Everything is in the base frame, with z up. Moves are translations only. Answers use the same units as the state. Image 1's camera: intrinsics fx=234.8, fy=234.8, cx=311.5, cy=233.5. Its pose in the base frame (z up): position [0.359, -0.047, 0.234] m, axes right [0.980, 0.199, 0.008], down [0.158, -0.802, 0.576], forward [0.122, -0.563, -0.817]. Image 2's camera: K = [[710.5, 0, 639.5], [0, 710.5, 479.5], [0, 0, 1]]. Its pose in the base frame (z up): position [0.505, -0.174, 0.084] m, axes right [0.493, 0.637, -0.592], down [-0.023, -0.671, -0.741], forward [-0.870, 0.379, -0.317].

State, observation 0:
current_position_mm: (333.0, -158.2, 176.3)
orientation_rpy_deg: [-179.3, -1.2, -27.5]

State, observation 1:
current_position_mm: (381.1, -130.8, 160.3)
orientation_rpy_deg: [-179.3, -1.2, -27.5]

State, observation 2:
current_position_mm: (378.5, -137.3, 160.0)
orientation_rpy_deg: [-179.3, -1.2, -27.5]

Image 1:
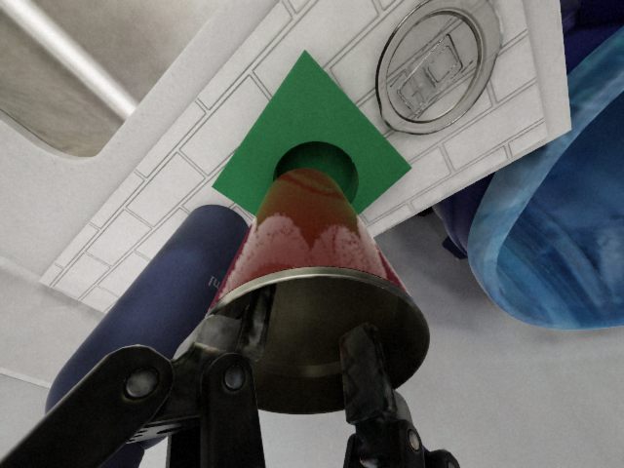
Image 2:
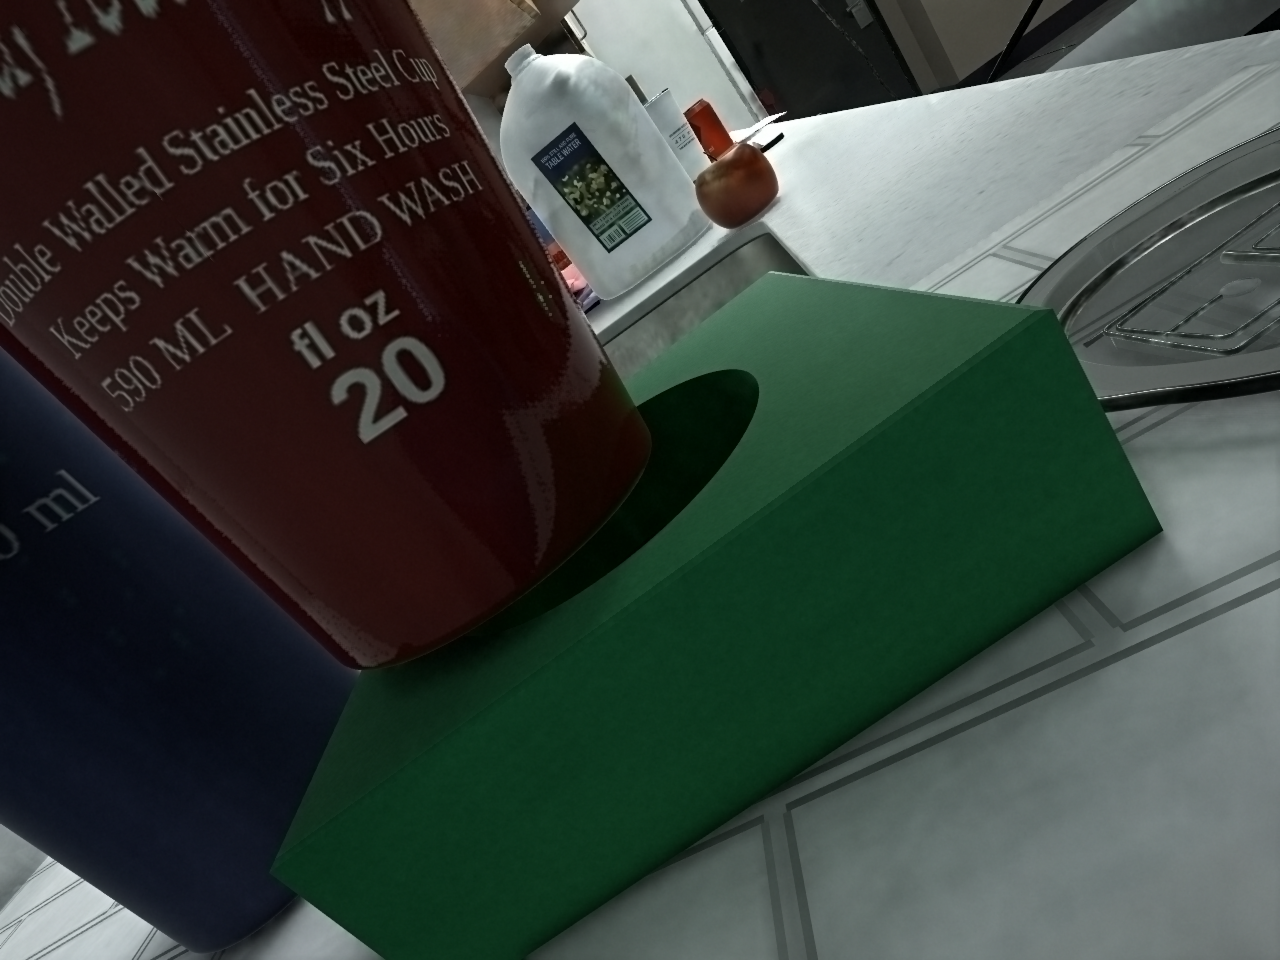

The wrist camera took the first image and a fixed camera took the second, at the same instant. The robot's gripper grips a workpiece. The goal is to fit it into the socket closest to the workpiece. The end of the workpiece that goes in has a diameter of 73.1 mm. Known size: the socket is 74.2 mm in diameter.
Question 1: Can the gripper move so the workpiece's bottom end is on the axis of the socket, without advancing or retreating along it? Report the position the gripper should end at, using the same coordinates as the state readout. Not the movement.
(384.6, -118.5, 160.0)

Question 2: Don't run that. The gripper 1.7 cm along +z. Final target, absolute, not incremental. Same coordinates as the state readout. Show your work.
Now at (378.5, -137.3, 160.0)
Move by (0.0, 0.0, 17.0)
x: 378.5 + 0.0 = 378.5
y: -137.3 + 0.0 = -137.3
z: 160.0 + 17.0 = 177.0
So: (378.5, -137.3, 177.0)
